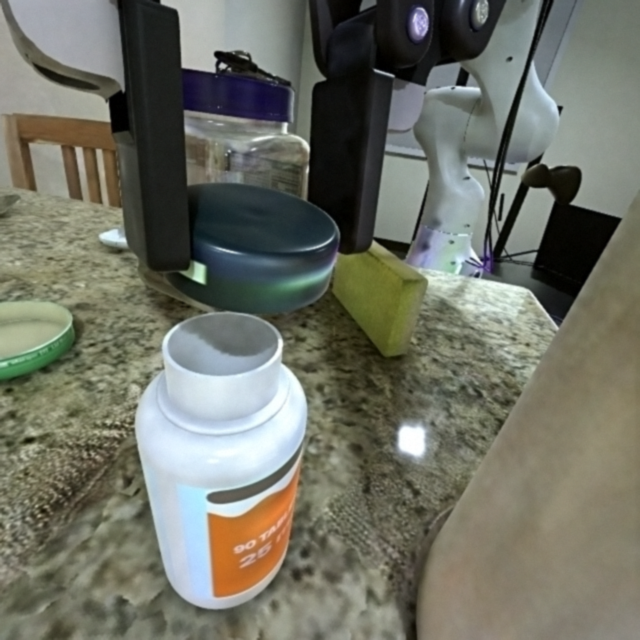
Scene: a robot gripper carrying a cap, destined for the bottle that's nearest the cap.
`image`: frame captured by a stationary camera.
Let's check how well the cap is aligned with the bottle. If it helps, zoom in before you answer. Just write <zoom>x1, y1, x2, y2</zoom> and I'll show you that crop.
<zoom>90, 190, 360, 460</zoom>
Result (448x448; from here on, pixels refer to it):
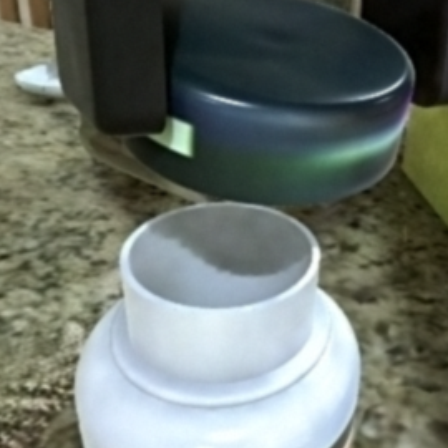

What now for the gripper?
Tilt the cap's top 4° left and 7° away from the camera, pivoting on its leading end. Shift the cap 6.1 mm left. Then slide it straight on.

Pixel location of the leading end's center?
(264, 124)

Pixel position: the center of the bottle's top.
(224, 250)

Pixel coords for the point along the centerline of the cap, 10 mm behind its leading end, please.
(270, 61)

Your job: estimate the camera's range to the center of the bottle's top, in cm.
9.8 cm

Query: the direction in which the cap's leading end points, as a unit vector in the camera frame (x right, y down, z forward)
[-0.21, 0.78, 0.59]

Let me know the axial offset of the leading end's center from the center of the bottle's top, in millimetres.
22.4 mm

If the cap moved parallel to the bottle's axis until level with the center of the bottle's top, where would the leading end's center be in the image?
(261, 249)
